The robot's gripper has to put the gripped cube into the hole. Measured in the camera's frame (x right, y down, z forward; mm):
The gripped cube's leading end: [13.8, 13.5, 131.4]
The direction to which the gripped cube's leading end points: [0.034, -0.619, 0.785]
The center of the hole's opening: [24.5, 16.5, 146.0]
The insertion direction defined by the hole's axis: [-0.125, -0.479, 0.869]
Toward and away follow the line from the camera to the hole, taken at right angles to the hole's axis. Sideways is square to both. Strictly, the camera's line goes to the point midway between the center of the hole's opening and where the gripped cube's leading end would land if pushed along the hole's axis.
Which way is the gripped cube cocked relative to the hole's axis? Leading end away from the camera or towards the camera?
towards

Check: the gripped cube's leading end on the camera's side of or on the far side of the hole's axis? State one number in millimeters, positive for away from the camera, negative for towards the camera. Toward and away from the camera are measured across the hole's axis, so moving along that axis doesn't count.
-14

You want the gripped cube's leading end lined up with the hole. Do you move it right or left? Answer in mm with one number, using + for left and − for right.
-7

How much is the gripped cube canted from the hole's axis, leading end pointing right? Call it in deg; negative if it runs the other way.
12
